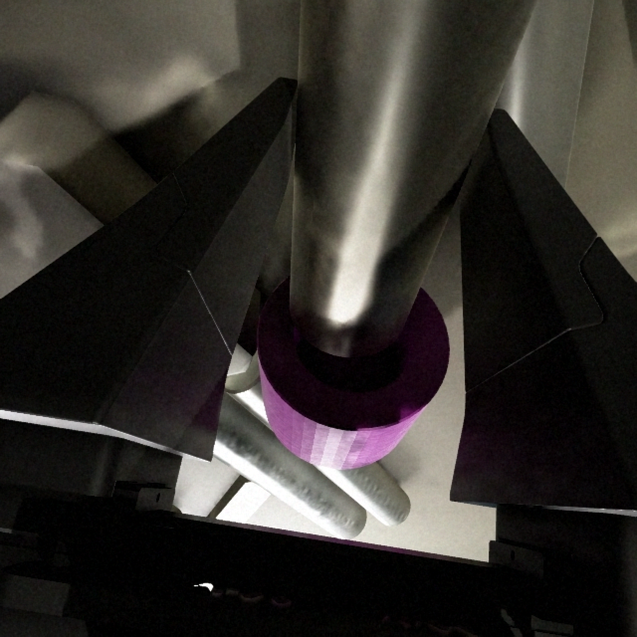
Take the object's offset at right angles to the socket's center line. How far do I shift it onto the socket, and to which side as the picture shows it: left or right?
3.6 mm to the right

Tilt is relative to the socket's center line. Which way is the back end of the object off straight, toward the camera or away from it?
Away from the camera, by 4°.

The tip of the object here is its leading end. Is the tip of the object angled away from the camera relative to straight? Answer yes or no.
no

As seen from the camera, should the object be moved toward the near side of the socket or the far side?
near

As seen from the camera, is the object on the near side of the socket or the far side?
far
